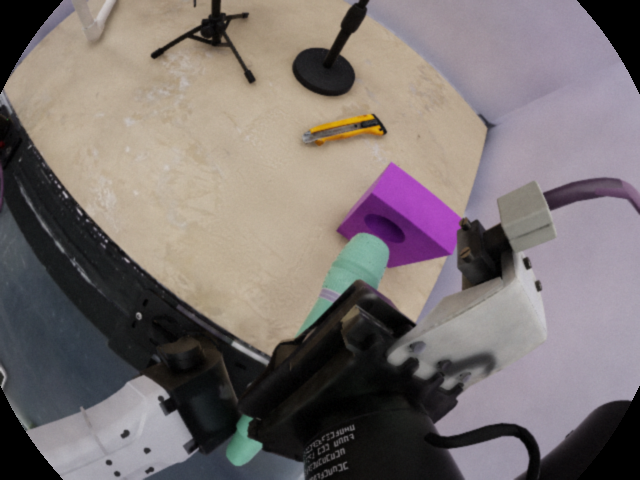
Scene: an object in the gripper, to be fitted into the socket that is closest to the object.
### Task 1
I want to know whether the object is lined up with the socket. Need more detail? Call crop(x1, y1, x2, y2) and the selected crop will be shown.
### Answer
crop(290, 170, 440, 320)
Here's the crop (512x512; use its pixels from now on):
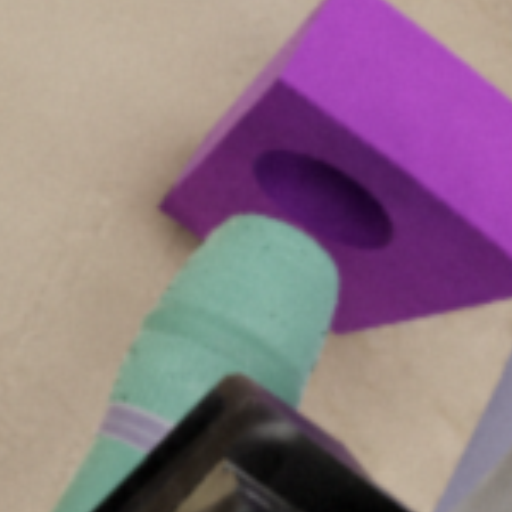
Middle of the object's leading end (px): (283, 249)
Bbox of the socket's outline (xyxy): [252, 149, 393, 249]
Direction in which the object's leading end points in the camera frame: [0.52, -0.78, 0.36]
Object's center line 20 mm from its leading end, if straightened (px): (247, 310)
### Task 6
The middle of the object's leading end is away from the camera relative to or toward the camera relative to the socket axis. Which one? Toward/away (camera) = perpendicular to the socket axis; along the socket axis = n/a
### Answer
Toward
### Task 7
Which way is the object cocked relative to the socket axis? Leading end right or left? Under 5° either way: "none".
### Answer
none
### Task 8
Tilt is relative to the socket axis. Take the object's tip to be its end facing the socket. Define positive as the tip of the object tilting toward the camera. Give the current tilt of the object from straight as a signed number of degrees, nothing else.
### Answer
-7
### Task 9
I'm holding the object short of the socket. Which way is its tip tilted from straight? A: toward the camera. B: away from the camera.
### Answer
B
